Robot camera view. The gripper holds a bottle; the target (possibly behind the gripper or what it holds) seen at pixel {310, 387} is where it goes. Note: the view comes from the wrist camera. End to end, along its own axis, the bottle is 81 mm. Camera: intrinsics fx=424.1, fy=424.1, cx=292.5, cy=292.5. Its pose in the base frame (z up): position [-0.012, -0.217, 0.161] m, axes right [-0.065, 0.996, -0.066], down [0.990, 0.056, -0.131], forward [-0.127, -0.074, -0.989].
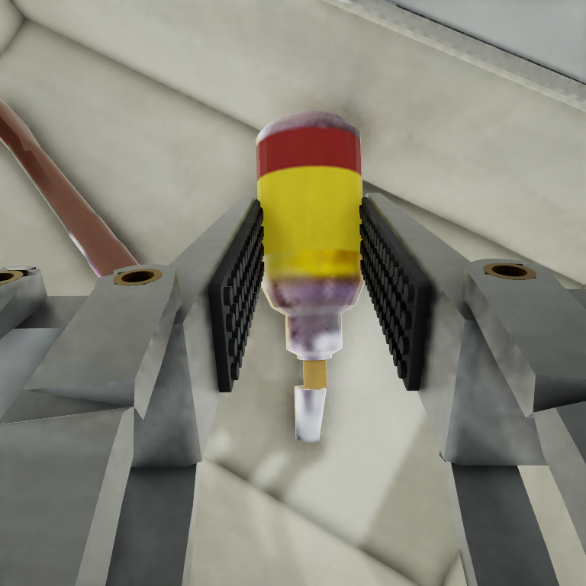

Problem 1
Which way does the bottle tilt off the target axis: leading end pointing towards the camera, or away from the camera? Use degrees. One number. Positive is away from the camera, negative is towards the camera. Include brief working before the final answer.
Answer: If it were straight, the bottle would be seen about 83° from end-on
It's seen about 79° from end-on
Its rear end leans 83 - 79 = 4° towards the camera, so its leading end points away from the camera
Answer: 4

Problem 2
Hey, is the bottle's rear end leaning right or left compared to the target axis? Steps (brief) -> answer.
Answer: Leading end at (315, 386)
50 mm back along its center line: (310, 226)
If it were straight, that would be at (324, 228)
The difference has a component of 13.8 px left
At about 3.15 px/mm, that's 13.8 / 3.15 = 4.4 mm
Its rear end leans asin(4.4 / 50) = 5° that way, so its leading end points right
Answer: Left

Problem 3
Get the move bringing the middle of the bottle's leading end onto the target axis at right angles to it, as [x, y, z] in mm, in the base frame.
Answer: [-0.3, -1.8, -8.3]

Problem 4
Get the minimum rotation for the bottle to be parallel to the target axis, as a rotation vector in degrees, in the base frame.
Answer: [0, -5, -5]
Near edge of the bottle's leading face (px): (315, 388)
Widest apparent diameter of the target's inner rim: 26 px
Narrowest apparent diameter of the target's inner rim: 3 px
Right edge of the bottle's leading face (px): (327, 386)
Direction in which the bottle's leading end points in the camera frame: [0.03, 1.00, -0.02]
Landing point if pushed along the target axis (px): (315, 391)
